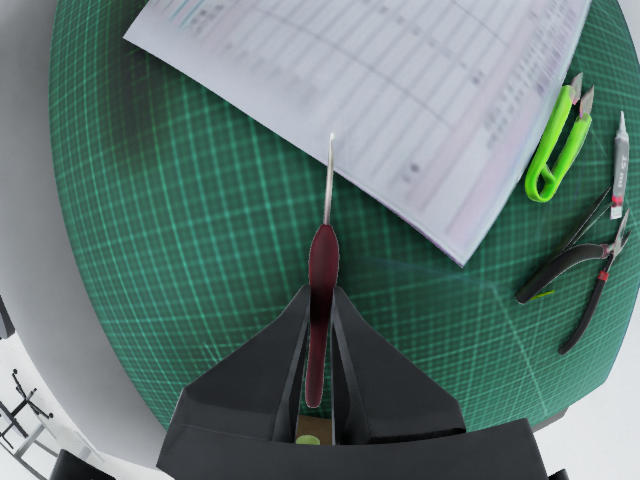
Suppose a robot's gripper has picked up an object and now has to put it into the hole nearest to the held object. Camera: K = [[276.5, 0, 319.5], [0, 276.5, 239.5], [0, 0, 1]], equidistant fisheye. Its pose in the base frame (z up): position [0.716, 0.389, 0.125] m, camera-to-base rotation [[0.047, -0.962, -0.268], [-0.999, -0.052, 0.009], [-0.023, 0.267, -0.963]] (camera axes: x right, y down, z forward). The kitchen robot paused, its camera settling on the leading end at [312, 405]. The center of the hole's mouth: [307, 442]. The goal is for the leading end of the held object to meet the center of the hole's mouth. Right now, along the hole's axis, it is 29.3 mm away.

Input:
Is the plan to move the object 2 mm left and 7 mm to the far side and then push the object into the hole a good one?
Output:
No. That move goes the wrong way. Move the object 2 mm left and 7 mm to the near side. Then push it straight in.
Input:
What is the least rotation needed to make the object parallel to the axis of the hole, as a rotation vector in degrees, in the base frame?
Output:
[0, 0, 1]
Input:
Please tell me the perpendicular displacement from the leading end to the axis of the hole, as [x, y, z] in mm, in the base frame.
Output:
[0.0, 1.8, 6.8]
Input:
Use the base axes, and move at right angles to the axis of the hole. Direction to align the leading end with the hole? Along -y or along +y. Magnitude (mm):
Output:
+y, 2 mm
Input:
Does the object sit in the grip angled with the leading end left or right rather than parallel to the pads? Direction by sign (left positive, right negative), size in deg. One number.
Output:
1
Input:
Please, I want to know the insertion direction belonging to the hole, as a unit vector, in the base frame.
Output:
[-1.00, 0.00, 0.00]
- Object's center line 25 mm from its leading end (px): [315, 374]
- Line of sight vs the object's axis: 40 deg
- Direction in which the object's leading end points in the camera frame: [-0.06, 0.96, 0.26]
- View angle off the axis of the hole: 32 deg
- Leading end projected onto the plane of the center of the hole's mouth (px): [311, 434]
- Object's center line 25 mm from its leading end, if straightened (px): [314, 374]
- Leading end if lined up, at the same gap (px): [309, 414]
